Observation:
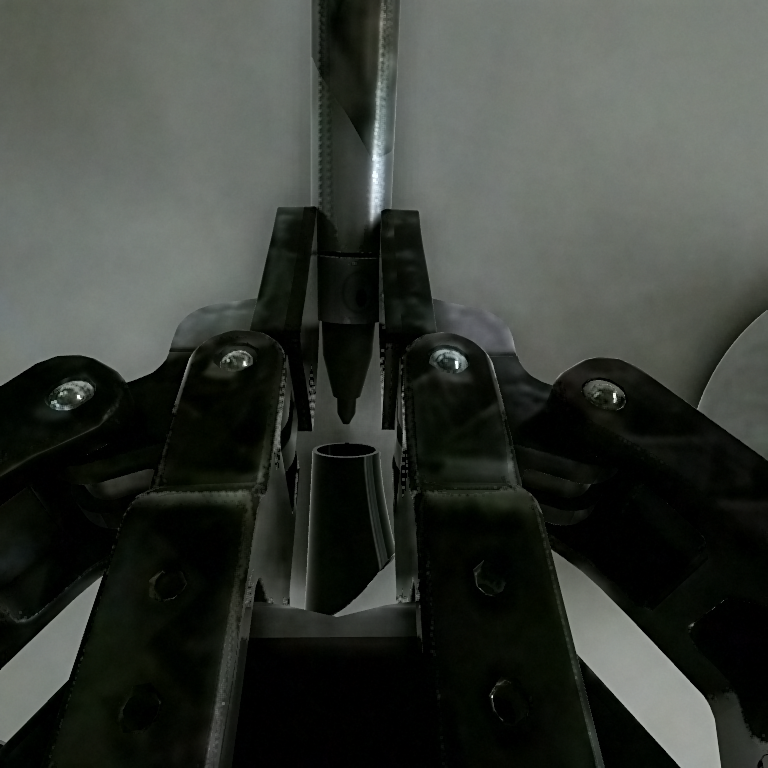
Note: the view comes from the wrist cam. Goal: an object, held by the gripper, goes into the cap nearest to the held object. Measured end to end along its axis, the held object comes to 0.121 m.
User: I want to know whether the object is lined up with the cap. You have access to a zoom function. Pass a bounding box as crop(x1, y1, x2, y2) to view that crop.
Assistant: crop(220, 280, 470, 530)
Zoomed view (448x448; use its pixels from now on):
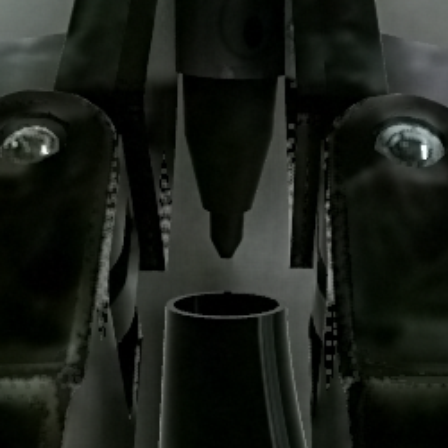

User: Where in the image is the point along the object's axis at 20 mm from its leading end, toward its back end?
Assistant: (229, 97)

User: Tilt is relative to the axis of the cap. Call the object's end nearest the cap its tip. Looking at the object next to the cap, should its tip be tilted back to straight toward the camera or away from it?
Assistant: Its tip should be tilted back toward the camera.

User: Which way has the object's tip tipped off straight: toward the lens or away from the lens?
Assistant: Away from the lens, by 13°.

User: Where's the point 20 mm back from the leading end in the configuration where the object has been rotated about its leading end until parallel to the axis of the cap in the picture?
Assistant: (227, 92)

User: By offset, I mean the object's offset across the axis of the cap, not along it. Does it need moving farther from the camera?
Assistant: Yes.

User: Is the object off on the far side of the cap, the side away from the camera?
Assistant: No

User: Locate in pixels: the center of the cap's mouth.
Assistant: (226, 304)

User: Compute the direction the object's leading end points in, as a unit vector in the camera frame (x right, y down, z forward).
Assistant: [-0.04, 0.95, 0.31]

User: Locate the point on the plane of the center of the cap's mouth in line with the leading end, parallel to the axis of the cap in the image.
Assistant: (225, 317)

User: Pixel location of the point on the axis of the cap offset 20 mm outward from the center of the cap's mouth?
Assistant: (227, 150)

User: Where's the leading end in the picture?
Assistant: (226, 258)

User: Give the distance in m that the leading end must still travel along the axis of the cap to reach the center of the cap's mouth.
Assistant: 0.0073 m

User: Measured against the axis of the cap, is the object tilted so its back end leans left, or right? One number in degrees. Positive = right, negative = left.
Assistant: 1
